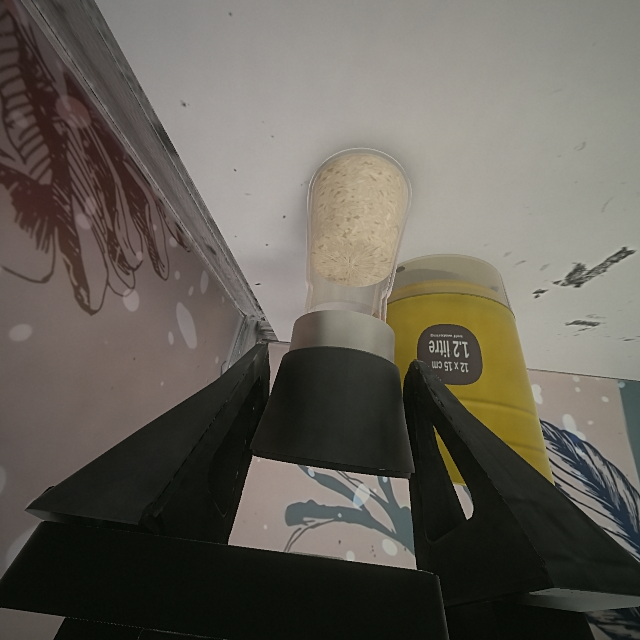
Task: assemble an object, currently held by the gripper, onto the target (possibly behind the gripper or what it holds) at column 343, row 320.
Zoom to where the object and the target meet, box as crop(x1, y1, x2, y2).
crop(200, 260, 460, 520)
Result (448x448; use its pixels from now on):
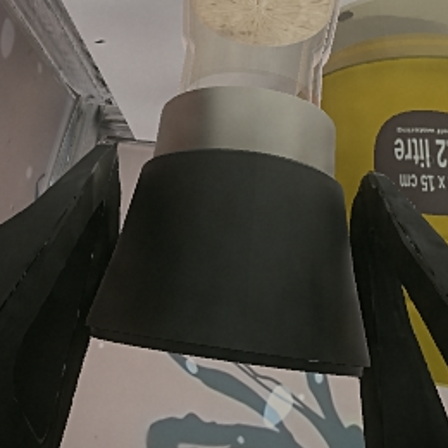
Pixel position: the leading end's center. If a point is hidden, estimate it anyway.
(246, 125)
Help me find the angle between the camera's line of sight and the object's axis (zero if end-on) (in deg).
67
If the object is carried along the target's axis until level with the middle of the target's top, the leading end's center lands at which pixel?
(249, 101)
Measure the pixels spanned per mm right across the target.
3.6
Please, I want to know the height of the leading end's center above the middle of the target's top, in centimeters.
0.8
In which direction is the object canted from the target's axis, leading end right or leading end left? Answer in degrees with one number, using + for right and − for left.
-1
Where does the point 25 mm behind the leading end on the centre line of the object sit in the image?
(237, 217)
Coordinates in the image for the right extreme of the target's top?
(319, 112)
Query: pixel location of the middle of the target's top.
(247, 103)
